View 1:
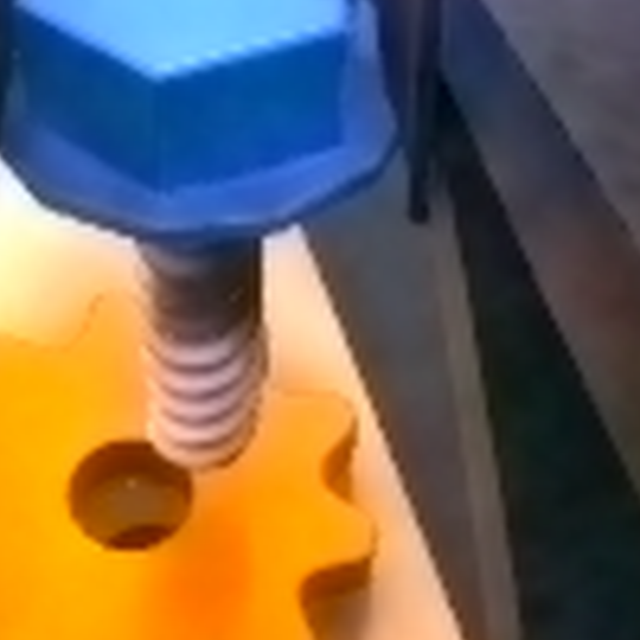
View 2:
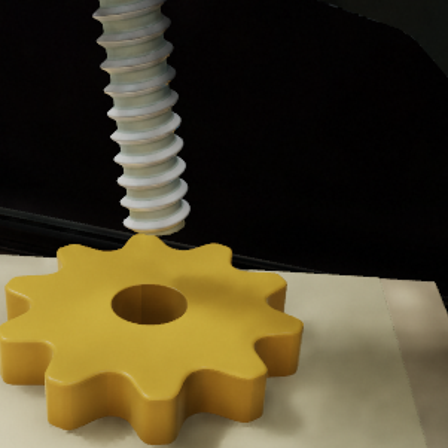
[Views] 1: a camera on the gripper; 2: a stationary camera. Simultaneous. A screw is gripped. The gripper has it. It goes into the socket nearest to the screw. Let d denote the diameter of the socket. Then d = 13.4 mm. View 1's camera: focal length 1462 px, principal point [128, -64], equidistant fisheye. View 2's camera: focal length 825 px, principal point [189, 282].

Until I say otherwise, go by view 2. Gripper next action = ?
Tilt the screw's tail end 8 degrees right and 3 degrees closer to the camera, pivoting on its leading end. Move the screw 0.6 mm left and 8.5 mm closer to the camera. Then push it straight in.

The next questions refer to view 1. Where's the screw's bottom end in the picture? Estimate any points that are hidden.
[204, 428]

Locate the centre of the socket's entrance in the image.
[129, 494]

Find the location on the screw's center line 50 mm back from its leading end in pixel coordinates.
[193, 50]

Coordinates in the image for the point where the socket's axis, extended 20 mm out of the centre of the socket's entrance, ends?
[117, 406]

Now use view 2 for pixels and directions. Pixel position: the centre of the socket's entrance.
[149, 303]

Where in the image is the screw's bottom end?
[154, 226]

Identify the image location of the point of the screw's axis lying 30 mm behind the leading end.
[132, 58]

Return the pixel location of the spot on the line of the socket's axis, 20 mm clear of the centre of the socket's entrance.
[151, 201]

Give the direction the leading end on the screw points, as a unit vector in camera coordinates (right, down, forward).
[0.10, 0.88, 0.47]

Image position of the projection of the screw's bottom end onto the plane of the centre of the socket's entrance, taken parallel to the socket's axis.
[153, 279]

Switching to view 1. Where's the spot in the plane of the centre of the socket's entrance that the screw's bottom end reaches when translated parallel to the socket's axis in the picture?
[206, 474]
